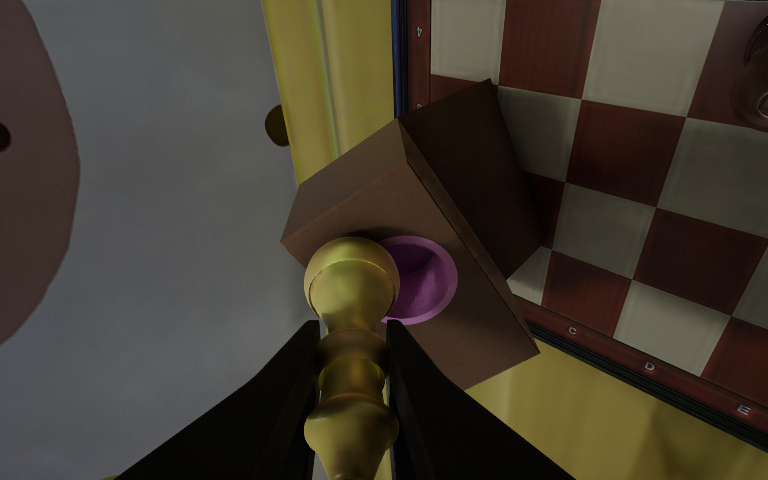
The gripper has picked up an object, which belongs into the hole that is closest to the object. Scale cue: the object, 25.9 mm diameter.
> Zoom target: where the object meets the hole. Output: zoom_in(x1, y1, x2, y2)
zoom_in(150, 60, 570, 480)
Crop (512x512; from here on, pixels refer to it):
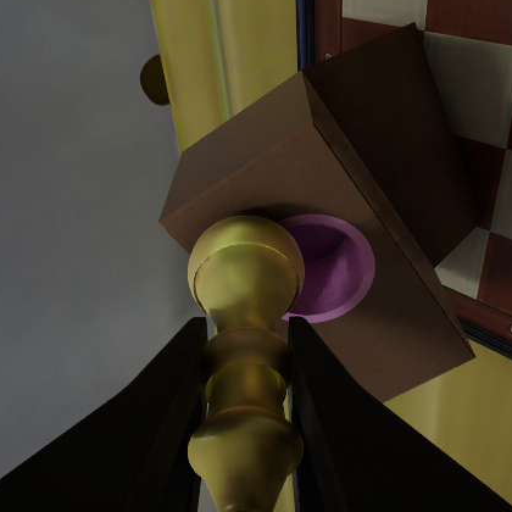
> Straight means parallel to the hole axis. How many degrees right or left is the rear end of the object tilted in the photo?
2° right.
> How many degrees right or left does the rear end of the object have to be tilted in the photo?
2° left.
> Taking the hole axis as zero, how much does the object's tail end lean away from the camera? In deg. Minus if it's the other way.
1
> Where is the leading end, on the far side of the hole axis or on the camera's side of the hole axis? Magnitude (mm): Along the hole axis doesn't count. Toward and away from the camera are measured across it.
camera's side, 6.2 mm
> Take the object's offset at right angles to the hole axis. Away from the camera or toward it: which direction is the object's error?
Toward the camera.
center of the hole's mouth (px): (309, 271)
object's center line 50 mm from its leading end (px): (245, 444)
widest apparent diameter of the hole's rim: 110 px
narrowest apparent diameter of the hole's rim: 91 px
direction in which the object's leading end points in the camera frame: [-0.06, -0.50, 0.86]
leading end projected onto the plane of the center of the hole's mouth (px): (246, 252)
